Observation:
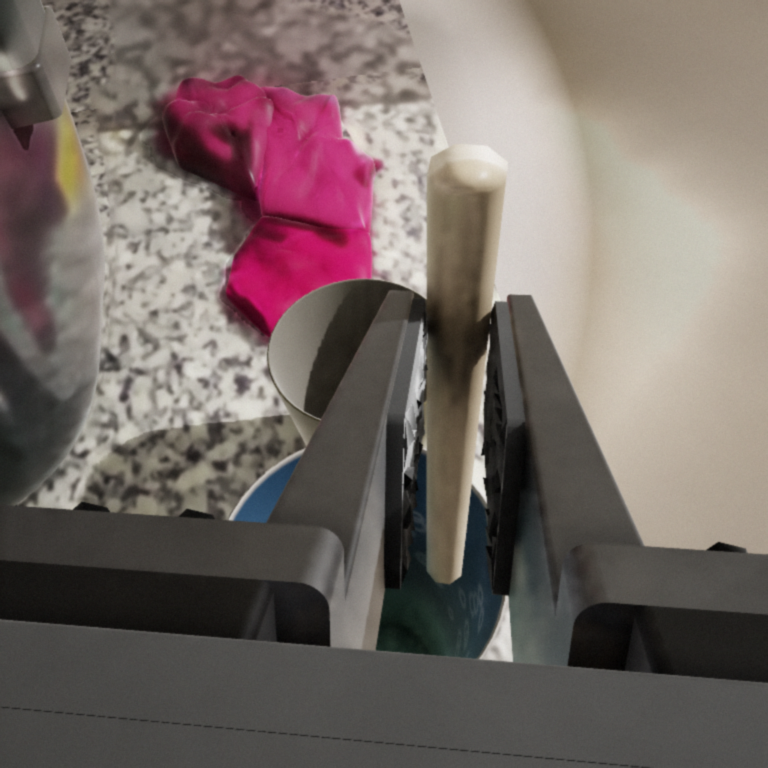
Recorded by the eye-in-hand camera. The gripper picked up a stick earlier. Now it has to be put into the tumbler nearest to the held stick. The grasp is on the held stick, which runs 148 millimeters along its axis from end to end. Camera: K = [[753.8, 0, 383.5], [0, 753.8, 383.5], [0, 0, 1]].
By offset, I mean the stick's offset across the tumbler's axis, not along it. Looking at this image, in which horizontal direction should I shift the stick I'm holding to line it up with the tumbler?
To the left.

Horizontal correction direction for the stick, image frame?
left

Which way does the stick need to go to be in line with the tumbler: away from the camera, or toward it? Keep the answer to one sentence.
It needs to go away from the camera.

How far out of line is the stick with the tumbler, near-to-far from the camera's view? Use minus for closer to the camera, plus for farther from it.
-3.7 mm
